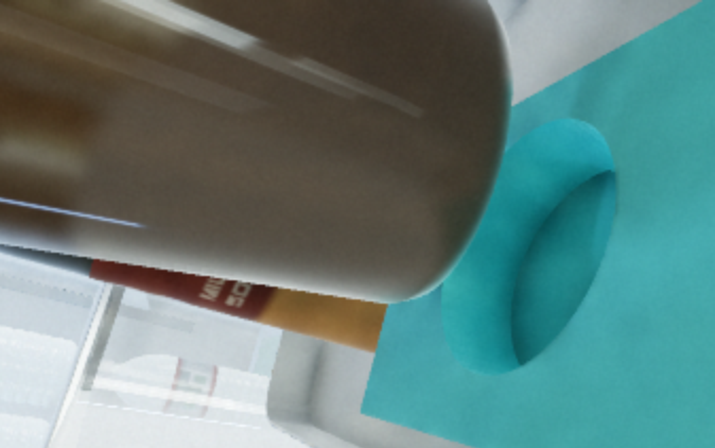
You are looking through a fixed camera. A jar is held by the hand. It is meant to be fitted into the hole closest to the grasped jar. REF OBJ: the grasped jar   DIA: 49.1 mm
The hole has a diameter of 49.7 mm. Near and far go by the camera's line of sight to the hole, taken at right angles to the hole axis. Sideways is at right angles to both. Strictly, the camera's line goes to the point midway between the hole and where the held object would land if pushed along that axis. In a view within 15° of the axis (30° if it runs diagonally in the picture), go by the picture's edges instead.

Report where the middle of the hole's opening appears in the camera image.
(514, 245)
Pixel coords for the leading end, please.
(438, 158)
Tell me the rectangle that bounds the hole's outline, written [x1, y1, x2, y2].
[441, 119, 615, 375]
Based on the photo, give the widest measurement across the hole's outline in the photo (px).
274
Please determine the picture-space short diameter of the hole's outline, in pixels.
145
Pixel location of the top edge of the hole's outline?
(575, 118)
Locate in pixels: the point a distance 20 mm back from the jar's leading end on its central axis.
(311, 115)
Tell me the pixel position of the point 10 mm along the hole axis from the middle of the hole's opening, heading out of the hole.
(470, 224)
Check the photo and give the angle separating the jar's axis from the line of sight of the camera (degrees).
67
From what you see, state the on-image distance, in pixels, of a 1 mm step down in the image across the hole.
5.4
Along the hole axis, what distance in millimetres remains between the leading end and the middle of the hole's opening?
20 mm
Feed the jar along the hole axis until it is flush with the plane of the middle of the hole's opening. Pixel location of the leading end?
(531, 209)
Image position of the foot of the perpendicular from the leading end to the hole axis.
(420, 200)
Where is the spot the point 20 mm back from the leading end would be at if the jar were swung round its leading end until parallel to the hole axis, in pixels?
(316, 93)
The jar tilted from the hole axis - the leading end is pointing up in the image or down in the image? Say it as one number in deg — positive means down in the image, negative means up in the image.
-9
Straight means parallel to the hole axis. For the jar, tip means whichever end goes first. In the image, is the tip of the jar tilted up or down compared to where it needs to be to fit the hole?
up
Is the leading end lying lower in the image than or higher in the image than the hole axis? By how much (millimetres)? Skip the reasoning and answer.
7 mm higher
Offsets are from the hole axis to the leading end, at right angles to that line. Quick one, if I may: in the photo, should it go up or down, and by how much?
Down, 7 mm
